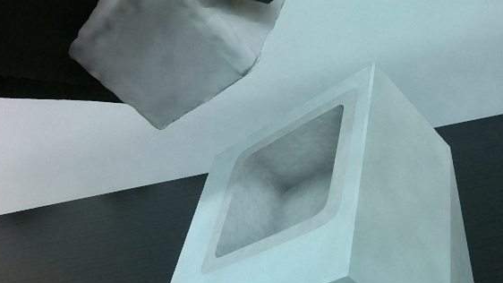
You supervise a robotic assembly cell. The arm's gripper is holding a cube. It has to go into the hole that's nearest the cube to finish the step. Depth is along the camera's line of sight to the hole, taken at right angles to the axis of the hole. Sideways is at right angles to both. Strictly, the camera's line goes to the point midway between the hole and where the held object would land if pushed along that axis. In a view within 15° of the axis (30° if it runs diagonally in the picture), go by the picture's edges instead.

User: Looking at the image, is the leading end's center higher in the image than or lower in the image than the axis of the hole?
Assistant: higher
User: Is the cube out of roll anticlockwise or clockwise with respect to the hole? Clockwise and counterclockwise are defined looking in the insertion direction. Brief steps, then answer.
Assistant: Across its leading end, its midline runs from (184, 90) to (283, 22)
Matched to the hole, that would run from (183, 93) to (284, 19)
So it's rolled about 3° clockwise
Final answer: clockwise
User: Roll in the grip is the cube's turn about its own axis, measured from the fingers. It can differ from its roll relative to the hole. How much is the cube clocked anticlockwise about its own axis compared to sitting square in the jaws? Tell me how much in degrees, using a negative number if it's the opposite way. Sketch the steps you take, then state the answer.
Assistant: Across its leading end, its midline runs from (184, 90) to (283, 22)
Square in the fingers, that would run from (184, 91) to (283, 21)
So it's rolled about 1° clockwise
Final answer: -1
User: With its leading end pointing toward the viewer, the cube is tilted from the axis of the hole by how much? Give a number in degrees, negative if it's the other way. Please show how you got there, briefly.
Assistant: Leading end at (230, 58)
10 mm back along its center line: (196, 27)
If it were straight, that would be at (197, 27)
The difference has a component of 0.2 px away from the viewer
At about 1.11 px/mm, that's 0.2 / 1.11 = 0.2 mm
Its tail end leans asin(0.2 / 10) = 1° that way, so its leading end points toward the viewer
Final answer: 1
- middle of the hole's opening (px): (279, 180)
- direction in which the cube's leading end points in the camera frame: [0.65, 0.57, 0.49]
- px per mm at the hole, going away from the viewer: 1.9
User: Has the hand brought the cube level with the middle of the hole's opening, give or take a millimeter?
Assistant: no
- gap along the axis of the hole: 29.5 mm
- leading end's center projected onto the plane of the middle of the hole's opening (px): (315, 140)
